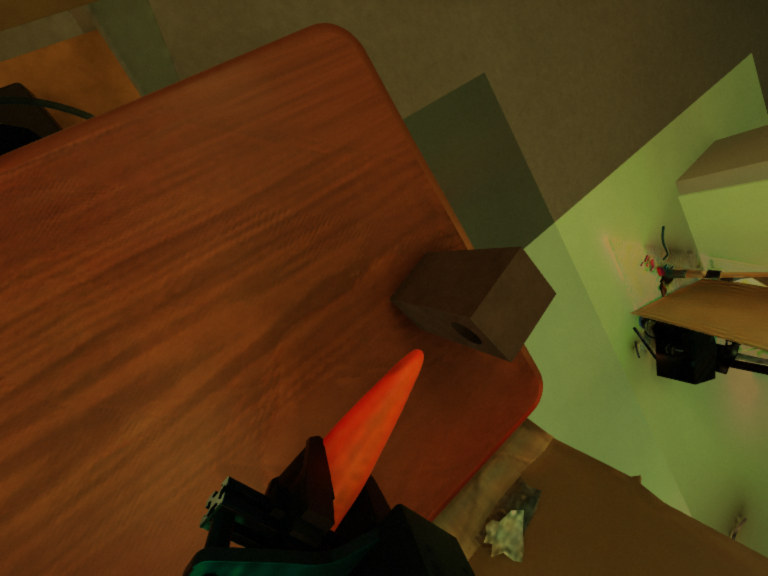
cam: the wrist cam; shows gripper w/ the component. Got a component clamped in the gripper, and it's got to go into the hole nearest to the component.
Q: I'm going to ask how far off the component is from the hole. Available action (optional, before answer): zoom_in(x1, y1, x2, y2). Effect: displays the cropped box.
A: zoom_in(340, 260, 520, 440)
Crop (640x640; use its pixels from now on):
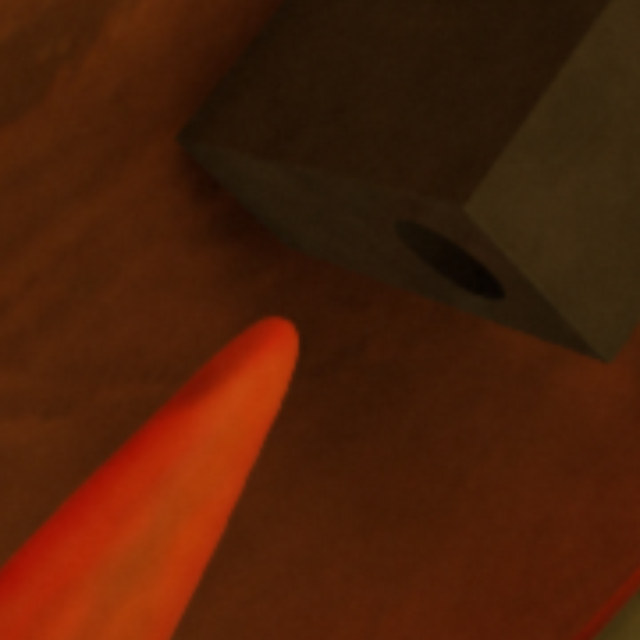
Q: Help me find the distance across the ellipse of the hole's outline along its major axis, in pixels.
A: 134
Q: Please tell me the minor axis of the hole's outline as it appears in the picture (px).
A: 34
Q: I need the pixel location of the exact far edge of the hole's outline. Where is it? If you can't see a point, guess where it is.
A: (436, 271)
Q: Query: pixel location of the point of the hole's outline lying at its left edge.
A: (393, 221)
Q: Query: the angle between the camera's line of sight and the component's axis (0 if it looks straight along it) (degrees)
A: 81
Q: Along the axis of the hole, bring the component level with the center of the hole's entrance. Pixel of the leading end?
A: (373, 206)
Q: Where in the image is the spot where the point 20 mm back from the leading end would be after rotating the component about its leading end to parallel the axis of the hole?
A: (204, 437)
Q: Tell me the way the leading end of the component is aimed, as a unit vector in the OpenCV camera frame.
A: [0.61, -0.76, 0.24]
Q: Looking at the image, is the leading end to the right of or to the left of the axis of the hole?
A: Left
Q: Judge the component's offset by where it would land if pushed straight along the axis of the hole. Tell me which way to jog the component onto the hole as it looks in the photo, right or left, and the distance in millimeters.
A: Right, 12.9 millimeters
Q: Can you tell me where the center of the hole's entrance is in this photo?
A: (447, 259)
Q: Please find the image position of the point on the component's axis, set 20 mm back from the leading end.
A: (205, 437)
